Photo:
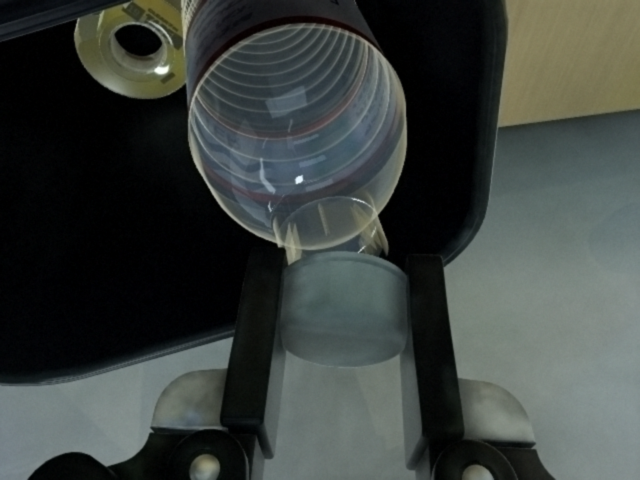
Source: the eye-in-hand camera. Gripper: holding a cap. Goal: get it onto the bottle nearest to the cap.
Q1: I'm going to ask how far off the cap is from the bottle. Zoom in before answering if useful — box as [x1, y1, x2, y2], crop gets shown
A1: [220, 160, 420, 360]
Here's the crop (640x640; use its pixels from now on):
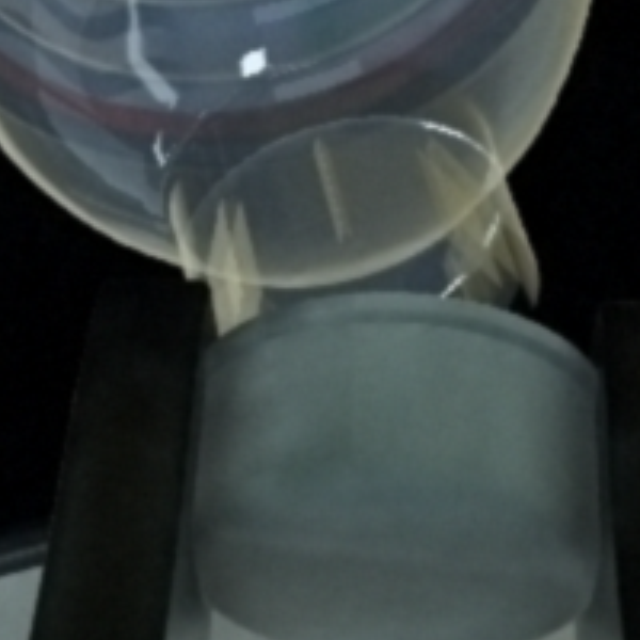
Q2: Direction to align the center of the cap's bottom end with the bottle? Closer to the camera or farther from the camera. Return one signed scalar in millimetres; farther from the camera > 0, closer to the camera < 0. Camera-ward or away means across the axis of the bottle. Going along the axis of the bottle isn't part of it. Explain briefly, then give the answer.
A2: Leading end at (395, 417), bottle at (372, 324)
Gap along the axis ≈ 9.4 mm
Pushed straight on, it lands at (365, 310)
Its miss has a component of 16.3 px closer to the camera
Scale that way ≈ 8.17 px/mm
Offset = 16.3 / 8.17 = 2.0 mm
Answer: +2.0
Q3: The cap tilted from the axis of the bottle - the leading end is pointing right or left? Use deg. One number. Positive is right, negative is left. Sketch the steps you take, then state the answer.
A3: Leading end at (395, 417)
10 mm back along its center line: (391, 551)
If it were straight, that would be at (432, 546)
The difference has a component of 40.7 px left
At about 15.65 px/mm, that's 40.7 / 15.65 = 2.6 mm
Its tail end leans asin(2.6 / 10) = 15° that way, so its leading end points right
Answer: +15
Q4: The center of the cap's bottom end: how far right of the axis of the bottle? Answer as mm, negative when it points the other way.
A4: -0.2
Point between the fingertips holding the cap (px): (394, 367)
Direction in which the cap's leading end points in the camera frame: [0.06, -0.79, 0.61]
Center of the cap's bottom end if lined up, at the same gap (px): (403, 431)
